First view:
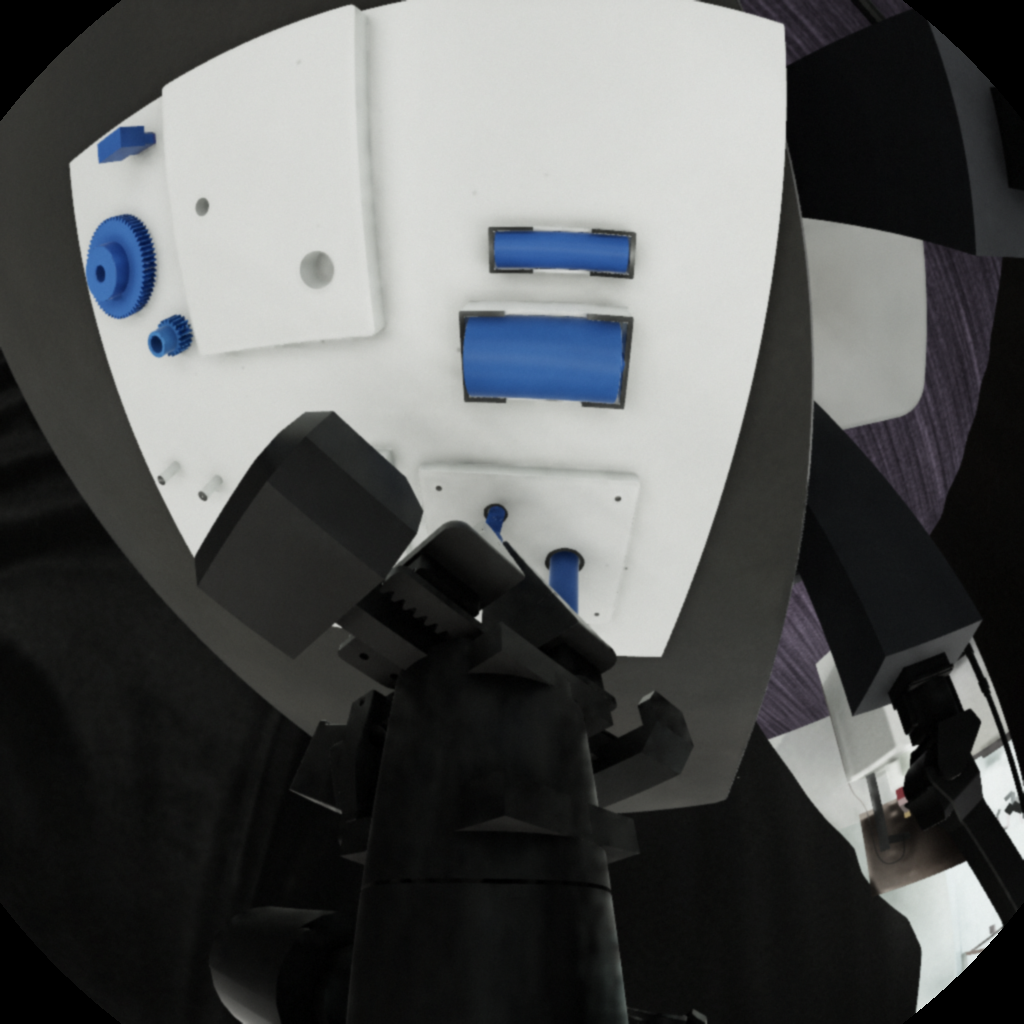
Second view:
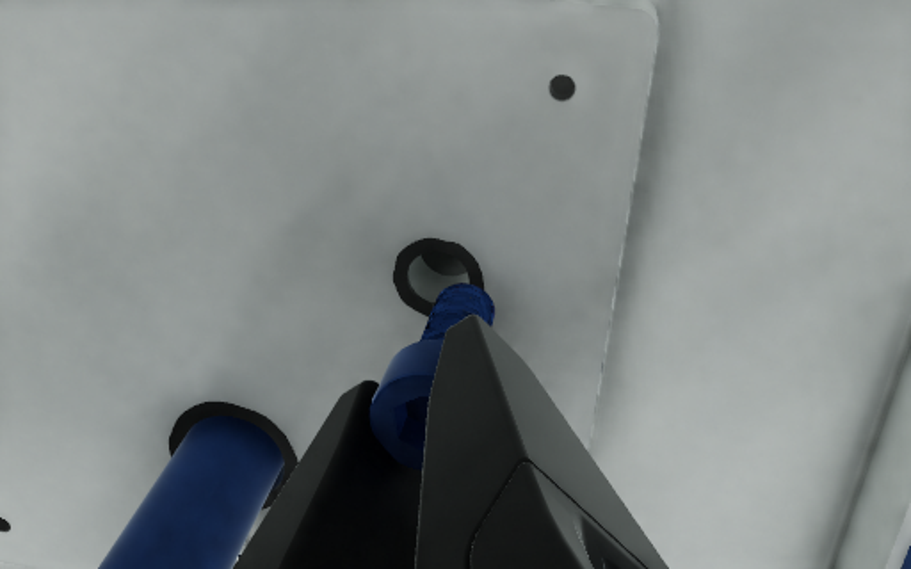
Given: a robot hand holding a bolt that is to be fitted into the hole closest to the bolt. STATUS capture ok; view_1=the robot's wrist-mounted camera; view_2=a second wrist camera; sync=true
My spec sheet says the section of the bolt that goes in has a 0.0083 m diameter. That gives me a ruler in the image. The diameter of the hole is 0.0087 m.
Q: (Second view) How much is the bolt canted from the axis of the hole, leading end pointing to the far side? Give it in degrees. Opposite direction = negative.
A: 2
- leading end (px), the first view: [497, 512]
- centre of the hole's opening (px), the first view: [495, 513]
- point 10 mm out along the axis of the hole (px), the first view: [492, 526]
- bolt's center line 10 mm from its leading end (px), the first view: [493, 525]
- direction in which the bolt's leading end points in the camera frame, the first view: [0.15, -0.62, 0.77]
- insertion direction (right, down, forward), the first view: [0.12, -0.62, 0.78]
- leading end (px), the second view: [465, 308]
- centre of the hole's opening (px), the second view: [438, 279]
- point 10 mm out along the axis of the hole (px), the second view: [425, 314]
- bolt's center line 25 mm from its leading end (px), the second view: [431, 408]
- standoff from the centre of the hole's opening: 4 mm
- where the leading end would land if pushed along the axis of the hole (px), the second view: [469, 293]
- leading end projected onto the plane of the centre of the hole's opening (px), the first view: [498, 506]

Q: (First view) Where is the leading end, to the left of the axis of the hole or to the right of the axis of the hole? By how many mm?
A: right, 1 mm
